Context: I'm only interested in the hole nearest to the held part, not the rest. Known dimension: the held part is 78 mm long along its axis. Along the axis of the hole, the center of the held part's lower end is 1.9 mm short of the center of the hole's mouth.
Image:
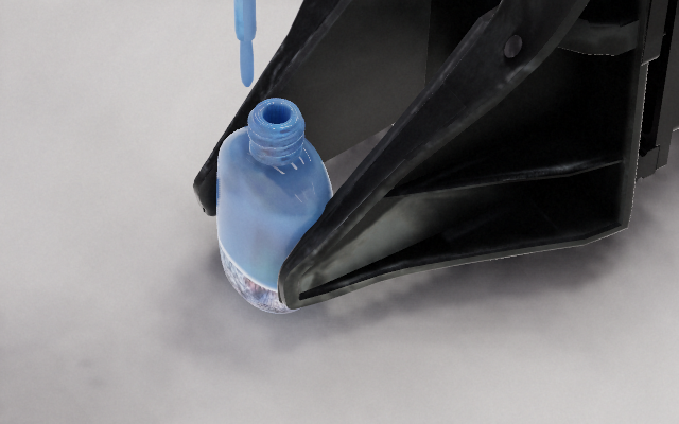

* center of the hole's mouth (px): [276, 113]
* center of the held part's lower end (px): [247, 85]
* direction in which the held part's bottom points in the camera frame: [0.00, 0.77, 0.64]
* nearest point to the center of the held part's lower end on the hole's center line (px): [276, 107]
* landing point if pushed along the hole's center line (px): [247, 91]
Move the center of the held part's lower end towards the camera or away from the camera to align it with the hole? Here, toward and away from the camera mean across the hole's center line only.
towards
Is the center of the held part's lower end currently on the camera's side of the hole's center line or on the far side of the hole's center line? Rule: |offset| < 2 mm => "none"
far side
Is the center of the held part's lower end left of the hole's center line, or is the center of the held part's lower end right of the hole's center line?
left
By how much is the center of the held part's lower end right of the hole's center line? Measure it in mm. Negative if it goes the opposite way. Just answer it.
-6.6
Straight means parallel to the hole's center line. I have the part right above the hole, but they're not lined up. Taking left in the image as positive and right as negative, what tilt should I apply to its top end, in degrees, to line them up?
-2°
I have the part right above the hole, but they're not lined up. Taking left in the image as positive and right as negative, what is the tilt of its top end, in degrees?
2°
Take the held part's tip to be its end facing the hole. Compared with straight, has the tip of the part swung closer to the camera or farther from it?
closer
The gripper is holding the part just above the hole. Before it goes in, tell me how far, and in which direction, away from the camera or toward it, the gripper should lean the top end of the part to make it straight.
5 degrees, toward the camera
